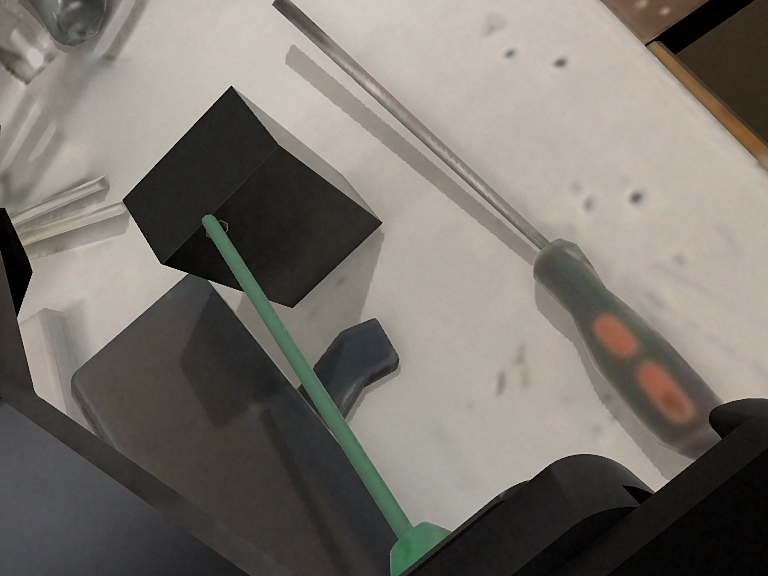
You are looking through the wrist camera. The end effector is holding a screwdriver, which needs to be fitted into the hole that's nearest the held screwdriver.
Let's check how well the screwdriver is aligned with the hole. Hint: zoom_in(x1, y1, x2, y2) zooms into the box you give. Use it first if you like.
zoom_in(150, 160, 270, 280)
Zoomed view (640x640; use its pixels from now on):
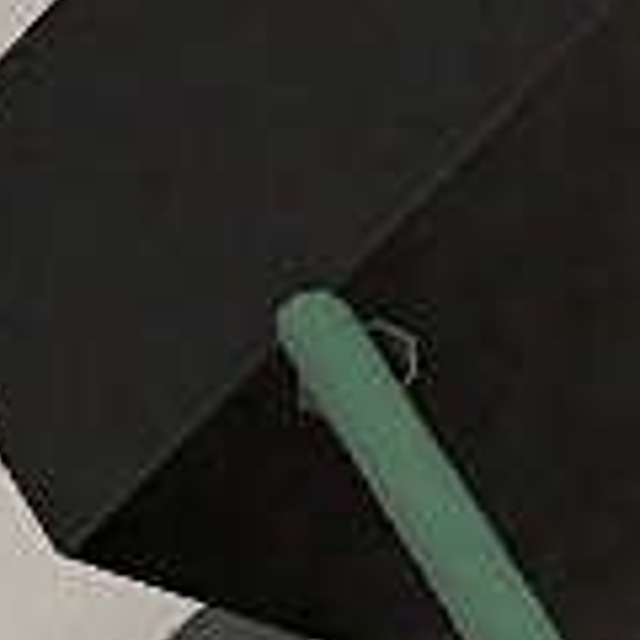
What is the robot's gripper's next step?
Tilt the screwdriver's tail end 11° away from the camera, pivoting on its leading end. Move the screwdriver 10 mm away from the camera. Then push it straight in.
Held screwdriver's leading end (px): x=313, y=320
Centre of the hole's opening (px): x=359, y=372
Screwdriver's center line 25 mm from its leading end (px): x=468, y=566
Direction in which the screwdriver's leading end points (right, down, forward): [-0.52, -0.64, 0.57]
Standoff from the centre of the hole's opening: 2 mm
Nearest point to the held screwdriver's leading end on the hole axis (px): x=374, y=394
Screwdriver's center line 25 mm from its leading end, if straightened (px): x=503, y=601
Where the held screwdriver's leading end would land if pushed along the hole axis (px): x=298, y=298
